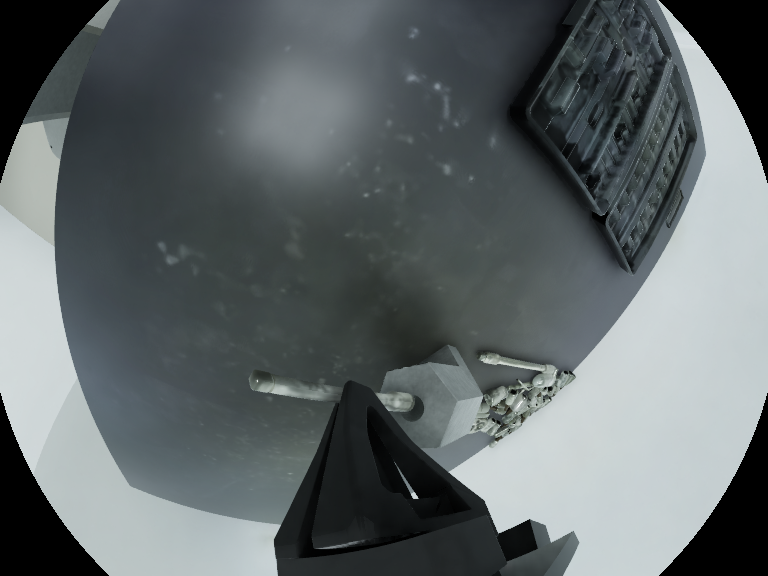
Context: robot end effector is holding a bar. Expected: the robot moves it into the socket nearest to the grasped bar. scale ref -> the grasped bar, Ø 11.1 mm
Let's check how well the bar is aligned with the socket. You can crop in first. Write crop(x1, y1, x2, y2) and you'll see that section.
crop(370, 360, 470, 460)
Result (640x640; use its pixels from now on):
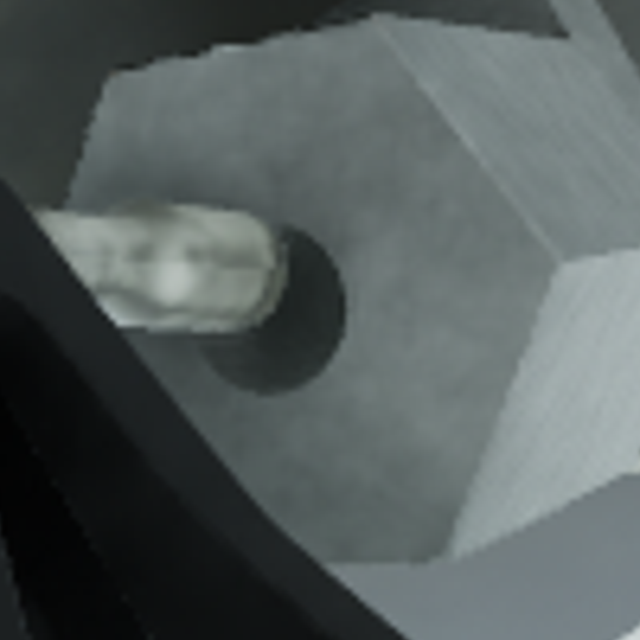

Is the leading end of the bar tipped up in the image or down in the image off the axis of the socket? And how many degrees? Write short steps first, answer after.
Leading end at [243, 271]
20 mm back along its center line: [109, 260]
If it were straight, that would be at [120, 282]
The difference has a component of 22.7 px up in the image
At about 11.65 px/mm, that's 22.7 / 11.65 = 1.9 mm
Its back end leans asin(1.9 / 20) = 5° that way, so its leading end points down in the image
So: Down, 5°

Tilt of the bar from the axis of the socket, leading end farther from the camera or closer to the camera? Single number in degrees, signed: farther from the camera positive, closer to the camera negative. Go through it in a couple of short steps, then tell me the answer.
Leading end at [243, 271]
20 mm back along its center line: [109, 260]
If it were straight, that would be at [120, 282]
The difference has a component of 10.1 px farther from the camera
At about 9.86 px/mm, that's 10.1 / 9.86 = 1.0 mm
Its back end leans asin(1.0 / 20) = 3° that way, so its leading end points closer to the camera
So: -3

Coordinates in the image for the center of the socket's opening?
[265, 308]

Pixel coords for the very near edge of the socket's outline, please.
[345, 298]

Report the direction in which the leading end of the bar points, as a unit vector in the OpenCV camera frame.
[0.63, 0.37, 0.69]

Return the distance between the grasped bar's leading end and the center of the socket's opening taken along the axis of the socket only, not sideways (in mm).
5.0 mm

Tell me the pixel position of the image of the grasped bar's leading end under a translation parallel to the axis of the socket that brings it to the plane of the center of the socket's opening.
[269, 268]

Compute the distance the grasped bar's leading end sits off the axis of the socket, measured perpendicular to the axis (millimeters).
3.9 mm

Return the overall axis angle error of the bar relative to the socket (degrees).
6°
